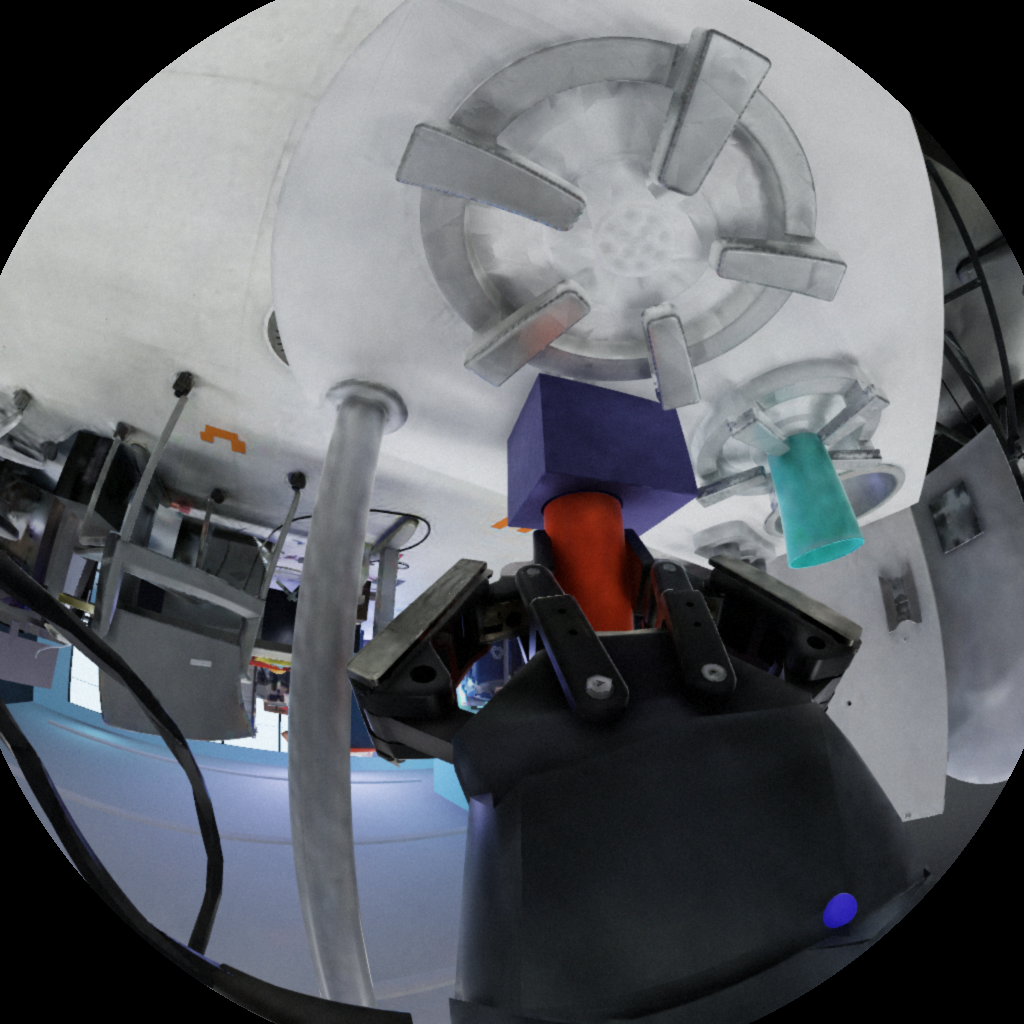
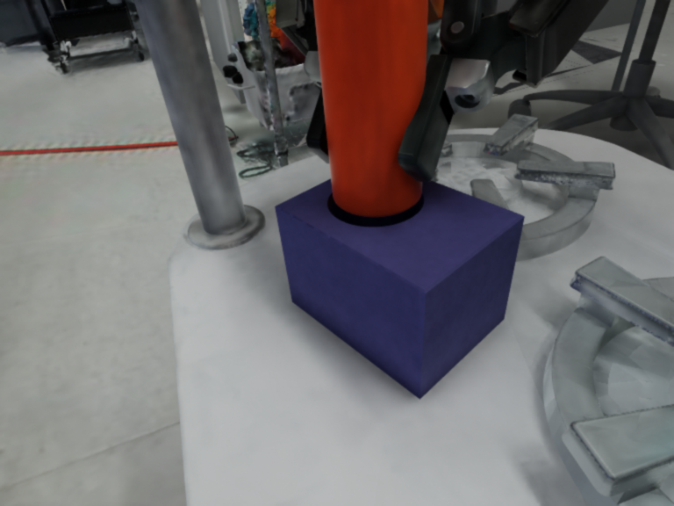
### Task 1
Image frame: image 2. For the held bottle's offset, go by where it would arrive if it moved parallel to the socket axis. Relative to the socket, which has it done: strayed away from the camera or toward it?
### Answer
away
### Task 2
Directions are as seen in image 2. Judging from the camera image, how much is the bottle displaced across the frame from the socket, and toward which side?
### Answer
1 mm toward the right
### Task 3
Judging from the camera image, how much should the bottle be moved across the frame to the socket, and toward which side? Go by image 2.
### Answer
1 mm toward the left
